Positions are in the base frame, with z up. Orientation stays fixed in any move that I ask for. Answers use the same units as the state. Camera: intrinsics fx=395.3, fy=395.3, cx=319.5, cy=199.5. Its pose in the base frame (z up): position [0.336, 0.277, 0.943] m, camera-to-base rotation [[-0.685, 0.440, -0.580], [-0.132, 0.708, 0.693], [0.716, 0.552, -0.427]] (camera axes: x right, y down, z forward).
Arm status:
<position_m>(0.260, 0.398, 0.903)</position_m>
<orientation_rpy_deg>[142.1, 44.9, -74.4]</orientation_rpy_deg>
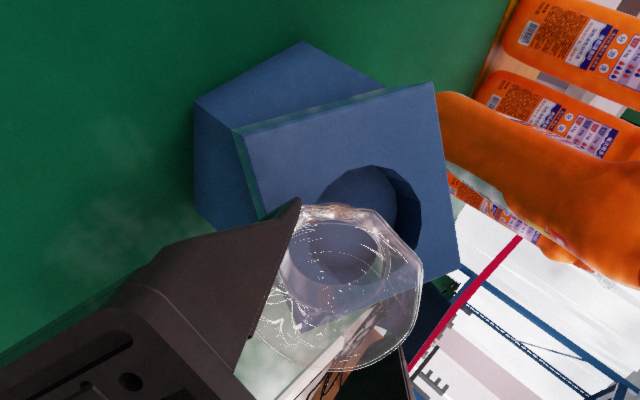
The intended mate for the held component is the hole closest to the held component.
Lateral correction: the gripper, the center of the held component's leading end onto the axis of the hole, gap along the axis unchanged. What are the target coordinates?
(0.241, 0.395, 0.912)
